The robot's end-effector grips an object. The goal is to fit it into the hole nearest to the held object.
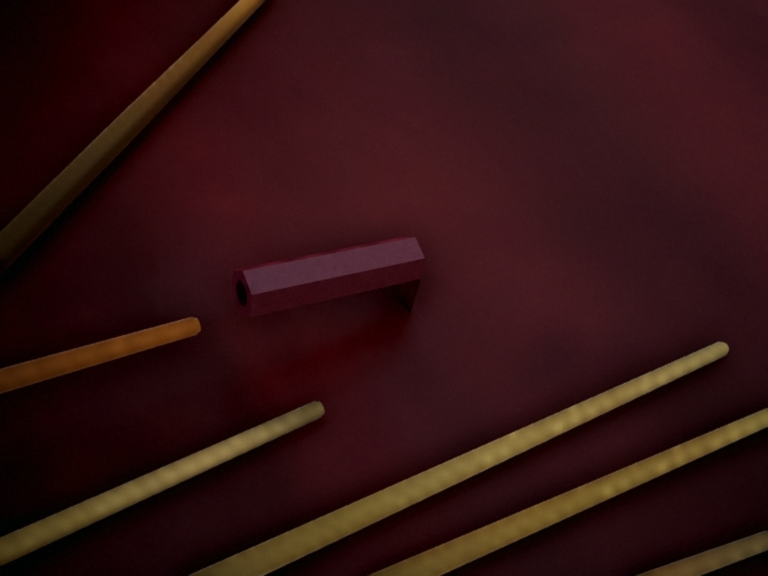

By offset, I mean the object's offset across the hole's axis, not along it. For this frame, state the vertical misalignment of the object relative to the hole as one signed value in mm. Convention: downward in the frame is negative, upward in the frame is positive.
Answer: -5.0 mm
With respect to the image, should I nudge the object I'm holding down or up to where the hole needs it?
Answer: up
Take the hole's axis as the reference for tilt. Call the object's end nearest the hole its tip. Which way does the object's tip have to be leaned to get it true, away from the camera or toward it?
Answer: Away
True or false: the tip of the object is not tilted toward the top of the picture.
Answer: False
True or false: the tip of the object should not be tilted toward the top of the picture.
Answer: True
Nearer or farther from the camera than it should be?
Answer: farther
